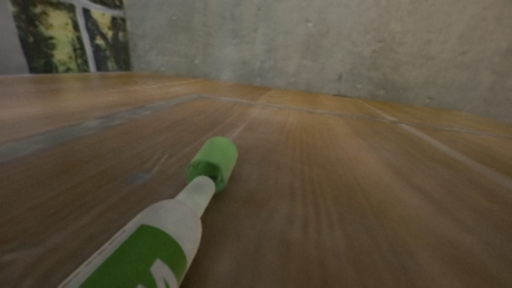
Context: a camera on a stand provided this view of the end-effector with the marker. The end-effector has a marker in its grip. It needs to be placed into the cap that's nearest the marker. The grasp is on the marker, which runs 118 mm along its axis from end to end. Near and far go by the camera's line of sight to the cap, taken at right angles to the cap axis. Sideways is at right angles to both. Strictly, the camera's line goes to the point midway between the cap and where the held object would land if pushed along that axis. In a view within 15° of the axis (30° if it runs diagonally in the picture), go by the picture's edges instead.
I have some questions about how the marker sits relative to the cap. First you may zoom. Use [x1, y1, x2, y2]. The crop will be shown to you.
[140, 130, 270, 260]
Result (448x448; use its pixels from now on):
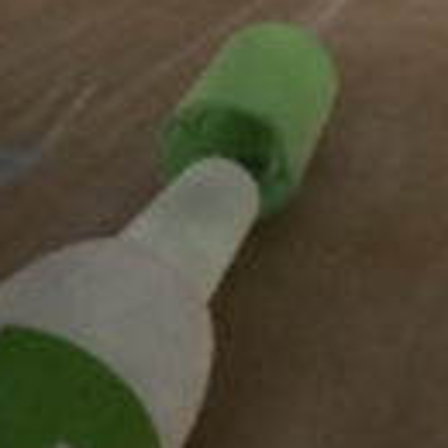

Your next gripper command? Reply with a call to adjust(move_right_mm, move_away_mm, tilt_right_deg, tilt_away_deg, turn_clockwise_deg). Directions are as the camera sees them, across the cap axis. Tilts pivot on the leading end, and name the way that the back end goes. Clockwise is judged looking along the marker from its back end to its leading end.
adjust(-2.4, 3.0, 5, -1, 0)
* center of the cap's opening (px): (226, 164)
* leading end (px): (253, 161)
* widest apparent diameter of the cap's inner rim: 125 px
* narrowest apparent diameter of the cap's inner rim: 106 px
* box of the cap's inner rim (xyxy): [166, 108, 287, 218]
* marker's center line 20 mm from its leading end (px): (169, 275)
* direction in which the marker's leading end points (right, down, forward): [0.16, -0.31, 0.94]
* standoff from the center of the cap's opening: 1.7 mm
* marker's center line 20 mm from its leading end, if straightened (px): (191, 282)
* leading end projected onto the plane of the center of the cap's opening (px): (257, 153)
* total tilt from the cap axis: 5 deg
